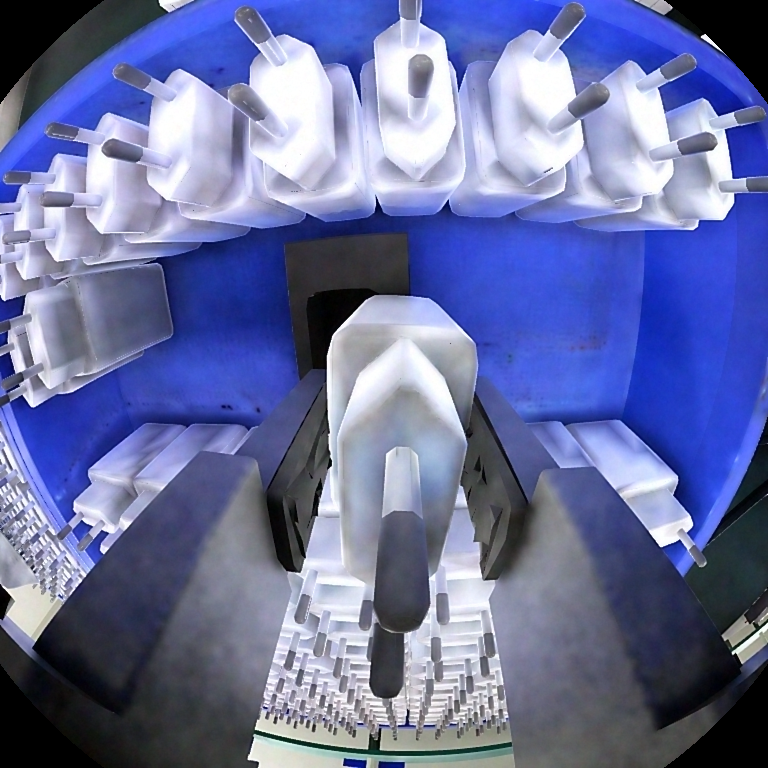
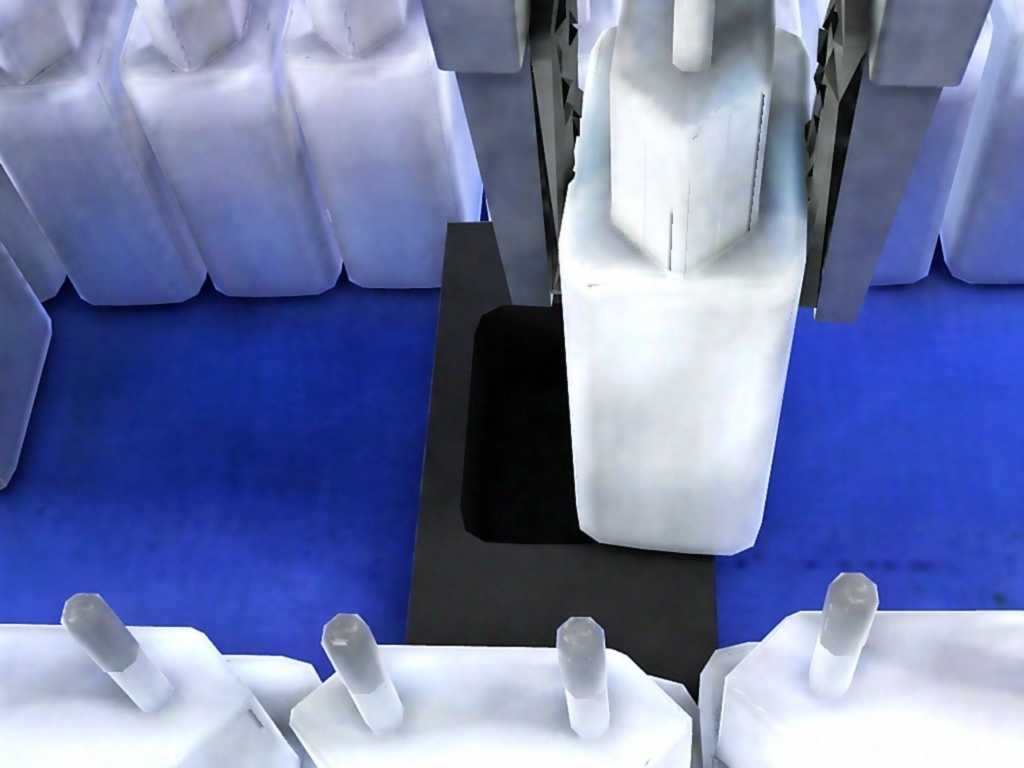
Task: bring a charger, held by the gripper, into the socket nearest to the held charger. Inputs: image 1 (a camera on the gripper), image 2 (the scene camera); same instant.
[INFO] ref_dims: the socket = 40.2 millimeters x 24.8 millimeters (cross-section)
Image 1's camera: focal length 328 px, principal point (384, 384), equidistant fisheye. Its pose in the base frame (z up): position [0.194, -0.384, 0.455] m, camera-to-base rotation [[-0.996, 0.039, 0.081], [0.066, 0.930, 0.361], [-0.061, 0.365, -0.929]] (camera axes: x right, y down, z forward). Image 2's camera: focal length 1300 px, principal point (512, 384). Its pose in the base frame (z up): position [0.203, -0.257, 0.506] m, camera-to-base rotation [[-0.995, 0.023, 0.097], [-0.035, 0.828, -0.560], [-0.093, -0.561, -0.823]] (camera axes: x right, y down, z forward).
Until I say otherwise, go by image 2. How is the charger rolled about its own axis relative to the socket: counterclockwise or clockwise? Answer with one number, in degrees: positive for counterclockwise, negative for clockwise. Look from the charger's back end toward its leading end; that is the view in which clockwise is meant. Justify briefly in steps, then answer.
Across its leading end, its midline runs from (589, 420) to (765, 434)
Matched to the socket, that would run from (588, 427) to (765, 427)
So it's rolled about 6° clockwise
Answer: -6

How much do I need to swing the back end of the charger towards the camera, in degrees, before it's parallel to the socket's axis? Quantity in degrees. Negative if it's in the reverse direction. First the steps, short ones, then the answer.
If it were straight, the charger would be seen about 32° from end-on
It's seen about 33° from end-on
Its back end leans 33 - 32 = 1° farther from the camera, so its leading end points closer to the camera
Answer: 1

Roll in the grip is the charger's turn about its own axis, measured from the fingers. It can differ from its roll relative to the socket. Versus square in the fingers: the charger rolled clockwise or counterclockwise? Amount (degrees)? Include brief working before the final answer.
Across its leading end, its midline runs from (589, 420) to (765, 434)
Square in the fingers, that would run from (588, 421) to (765, 433)
So it's rolled about 1° clockwise
Answer: clockwise, 1°

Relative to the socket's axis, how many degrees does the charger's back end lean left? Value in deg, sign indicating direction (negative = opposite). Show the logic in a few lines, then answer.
Leading end at (676, 427)
50 mm back along its center line: (689, 171)
If it were straight, that would be at (681, 176)
The difference has a component of 8.4 px right
At about 9.47 px/mm, that's 8.4 / 9.47 = 0.9 mm
Its back end leans asin(0.9 / 50) = 1° that way, so its leading end points left
Answer: -1

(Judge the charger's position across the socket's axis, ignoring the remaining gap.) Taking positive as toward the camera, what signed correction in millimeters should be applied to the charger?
-3.3 mm

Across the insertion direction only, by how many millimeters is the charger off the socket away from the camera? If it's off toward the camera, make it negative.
-3.3 mm
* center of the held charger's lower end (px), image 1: (398, 356)
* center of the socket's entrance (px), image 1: (346, 349)
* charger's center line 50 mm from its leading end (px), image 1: (397, 430)
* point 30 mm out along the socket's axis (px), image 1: (326, 382)
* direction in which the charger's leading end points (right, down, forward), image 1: [0.04, -0.35, 0.94]
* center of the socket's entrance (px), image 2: (554, 416)
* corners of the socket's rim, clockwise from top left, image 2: (476, 304), (642, 301), (644, 544), (457, 544)
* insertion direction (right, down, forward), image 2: [0.09, 0.56, 0.82]
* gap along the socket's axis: 0.8 mm
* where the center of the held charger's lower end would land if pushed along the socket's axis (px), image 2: (676, 430)
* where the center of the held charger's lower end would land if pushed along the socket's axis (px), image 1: (398, 355)
